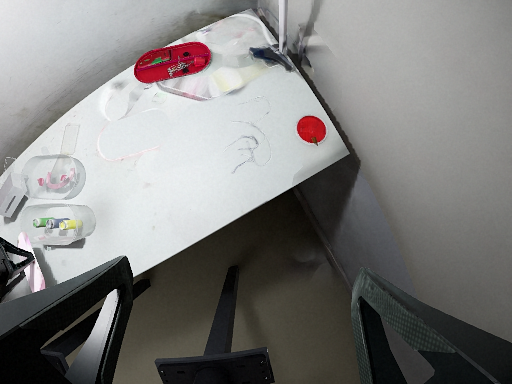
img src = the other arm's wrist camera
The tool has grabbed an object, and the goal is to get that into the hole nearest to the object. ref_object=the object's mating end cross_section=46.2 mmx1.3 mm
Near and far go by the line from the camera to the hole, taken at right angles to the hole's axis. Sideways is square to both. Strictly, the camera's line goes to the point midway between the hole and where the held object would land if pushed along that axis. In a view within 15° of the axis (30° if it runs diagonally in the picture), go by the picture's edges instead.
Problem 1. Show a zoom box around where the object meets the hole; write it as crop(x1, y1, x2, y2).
crop(0, 160, 150, 310)
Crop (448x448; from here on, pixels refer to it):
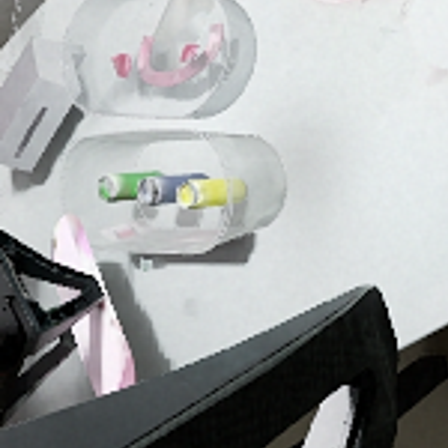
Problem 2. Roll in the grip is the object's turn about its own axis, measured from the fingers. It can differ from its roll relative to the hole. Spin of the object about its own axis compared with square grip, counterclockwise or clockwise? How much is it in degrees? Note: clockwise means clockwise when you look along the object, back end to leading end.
clockwise, 2.0°
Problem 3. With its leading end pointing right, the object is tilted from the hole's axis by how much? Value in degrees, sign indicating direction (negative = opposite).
0.2
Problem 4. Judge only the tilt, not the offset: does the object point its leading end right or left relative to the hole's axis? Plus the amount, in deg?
right, 0.2°
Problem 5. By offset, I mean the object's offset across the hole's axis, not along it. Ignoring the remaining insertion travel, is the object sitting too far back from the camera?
No.
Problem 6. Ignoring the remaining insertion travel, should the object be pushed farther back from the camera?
Yes.
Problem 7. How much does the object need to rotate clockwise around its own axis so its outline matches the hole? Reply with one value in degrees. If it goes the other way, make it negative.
1.0
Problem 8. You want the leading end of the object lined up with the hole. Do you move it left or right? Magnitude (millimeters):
Unclear from this view: somewhere between 6.0 mm left and 4.0 mm right. I'd look again from closer, or from another side.
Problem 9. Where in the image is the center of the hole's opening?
(30, 132)
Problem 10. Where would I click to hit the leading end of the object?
(58, 223)
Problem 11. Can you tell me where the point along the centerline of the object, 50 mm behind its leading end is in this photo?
(79, 289)
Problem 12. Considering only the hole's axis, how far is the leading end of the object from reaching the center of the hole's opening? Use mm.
Hard to tell from this far: probably 81 to 142 mm. A closer look would settle it.
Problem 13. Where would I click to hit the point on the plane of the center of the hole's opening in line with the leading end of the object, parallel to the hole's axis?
(30, 117)
